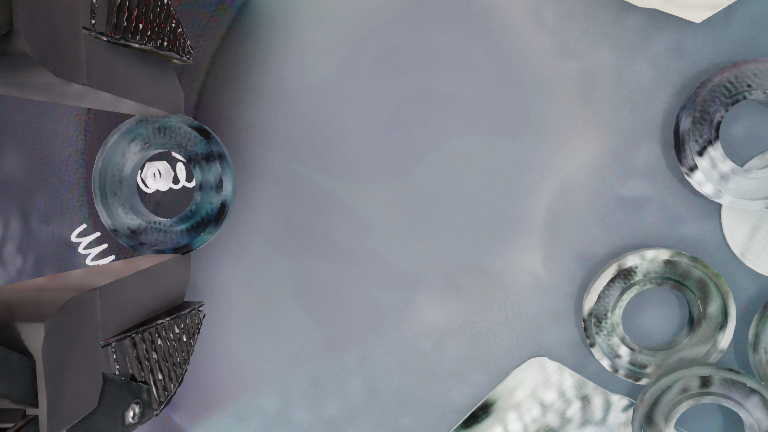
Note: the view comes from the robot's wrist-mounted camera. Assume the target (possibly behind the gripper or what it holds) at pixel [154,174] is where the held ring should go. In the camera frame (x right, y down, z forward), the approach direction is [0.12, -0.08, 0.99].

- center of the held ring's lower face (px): x=169, y=185
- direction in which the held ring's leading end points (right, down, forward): [0.10, -0.05, 0.99]
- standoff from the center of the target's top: 6.0 mm
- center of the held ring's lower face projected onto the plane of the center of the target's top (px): x=177, y=184
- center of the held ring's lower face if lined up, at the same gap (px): x=144, y=174
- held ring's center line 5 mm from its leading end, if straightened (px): x=161, y=185
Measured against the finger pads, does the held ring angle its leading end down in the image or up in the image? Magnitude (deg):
down, 1 deg
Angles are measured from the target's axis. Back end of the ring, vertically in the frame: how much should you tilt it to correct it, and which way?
2°, down
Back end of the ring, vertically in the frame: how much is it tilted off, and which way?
2°, up
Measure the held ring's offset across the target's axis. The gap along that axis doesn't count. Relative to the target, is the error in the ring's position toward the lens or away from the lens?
Toward the lens
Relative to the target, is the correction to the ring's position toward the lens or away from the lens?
Away from the lens
